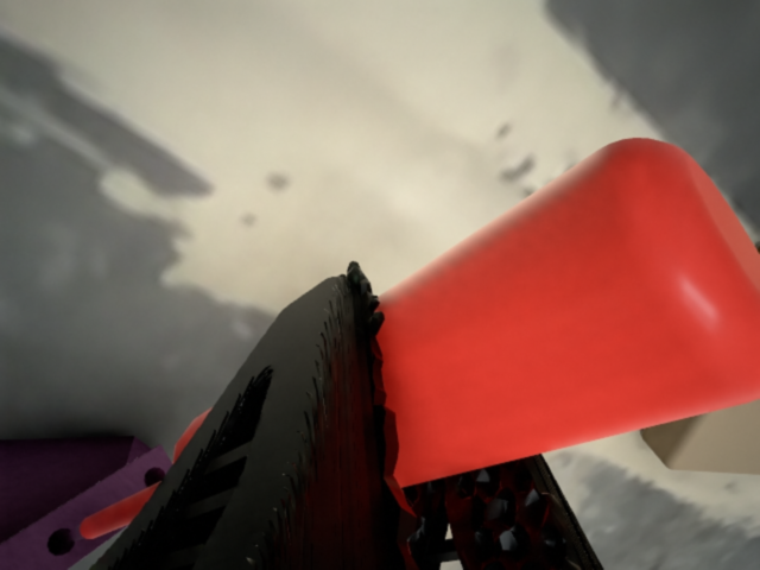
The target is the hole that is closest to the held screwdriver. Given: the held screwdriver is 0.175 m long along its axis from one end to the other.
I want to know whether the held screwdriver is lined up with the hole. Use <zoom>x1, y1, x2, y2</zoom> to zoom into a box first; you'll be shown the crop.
<zoom>20, 450, 140, 570</zoom>
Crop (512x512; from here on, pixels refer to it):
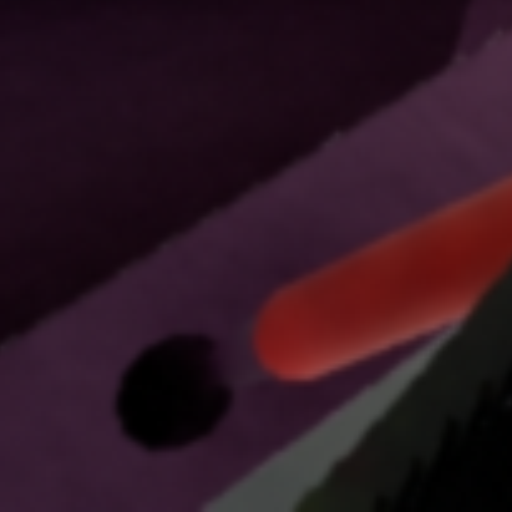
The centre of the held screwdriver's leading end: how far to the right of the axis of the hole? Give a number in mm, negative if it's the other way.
1.3
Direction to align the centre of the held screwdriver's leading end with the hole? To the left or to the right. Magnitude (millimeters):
1.3 mm left
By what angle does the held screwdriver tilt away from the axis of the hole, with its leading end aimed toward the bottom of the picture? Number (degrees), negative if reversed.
0
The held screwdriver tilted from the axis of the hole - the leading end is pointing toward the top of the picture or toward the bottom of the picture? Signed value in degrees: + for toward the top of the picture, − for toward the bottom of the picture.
0
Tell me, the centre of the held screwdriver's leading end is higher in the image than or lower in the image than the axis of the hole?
higher
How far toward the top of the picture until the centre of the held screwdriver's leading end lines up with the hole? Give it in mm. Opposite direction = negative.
-1.2
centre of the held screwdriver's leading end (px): (234, 360)
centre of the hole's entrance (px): (177, 391)
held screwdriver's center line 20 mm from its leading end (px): (336, 315)
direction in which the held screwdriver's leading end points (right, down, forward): [-0.67, 0.43, 0.61]
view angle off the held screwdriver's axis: 16°
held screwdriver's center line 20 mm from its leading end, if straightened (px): (328, 316)
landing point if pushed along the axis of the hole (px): (203, 374)
